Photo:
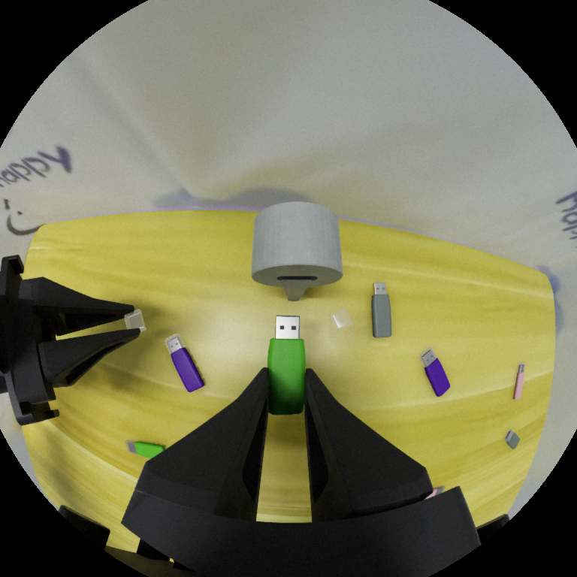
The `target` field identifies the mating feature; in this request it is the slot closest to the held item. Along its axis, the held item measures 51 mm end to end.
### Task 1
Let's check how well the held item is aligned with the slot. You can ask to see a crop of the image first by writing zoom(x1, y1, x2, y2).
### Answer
zoom(190, 220, 410, 440)
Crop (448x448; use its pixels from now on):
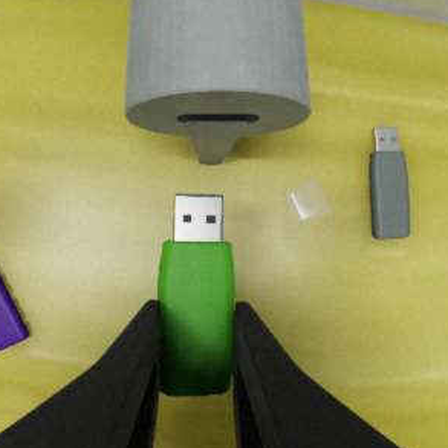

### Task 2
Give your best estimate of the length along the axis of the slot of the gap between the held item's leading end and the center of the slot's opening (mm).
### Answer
19

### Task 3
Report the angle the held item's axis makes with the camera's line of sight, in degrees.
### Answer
85

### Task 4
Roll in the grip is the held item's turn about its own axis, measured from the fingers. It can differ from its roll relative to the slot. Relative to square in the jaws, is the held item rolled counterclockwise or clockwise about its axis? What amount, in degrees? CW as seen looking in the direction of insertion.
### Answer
8° clockwise

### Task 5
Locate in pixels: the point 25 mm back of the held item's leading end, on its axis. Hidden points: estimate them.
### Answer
(196, 295)

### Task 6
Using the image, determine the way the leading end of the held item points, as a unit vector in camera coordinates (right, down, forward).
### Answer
[0.02, -0.98, 0.21]

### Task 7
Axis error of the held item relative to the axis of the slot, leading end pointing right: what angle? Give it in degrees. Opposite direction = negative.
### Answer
+1

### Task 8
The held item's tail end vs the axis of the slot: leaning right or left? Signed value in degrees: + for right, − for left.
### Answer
-1

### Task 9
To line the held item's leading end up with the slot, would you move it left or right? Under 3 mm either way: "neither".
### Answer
right

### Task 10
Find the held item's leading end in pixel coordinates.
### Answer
(198, 194)

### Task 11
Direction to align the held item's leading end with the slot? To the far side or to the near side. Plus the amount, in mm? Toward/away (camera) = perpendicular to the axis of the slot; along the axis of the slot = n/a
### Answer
0 mm

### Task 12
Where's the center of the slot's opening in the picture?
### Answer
(217, 118)

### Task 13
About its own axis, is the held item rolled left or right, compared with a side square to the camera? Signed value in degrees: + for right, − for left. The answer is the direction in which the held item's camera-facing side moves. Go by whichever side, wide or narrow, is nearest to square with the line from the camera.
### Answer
+8

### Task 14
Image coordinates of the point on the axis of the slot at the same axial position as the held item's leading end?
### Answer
(218, 194)
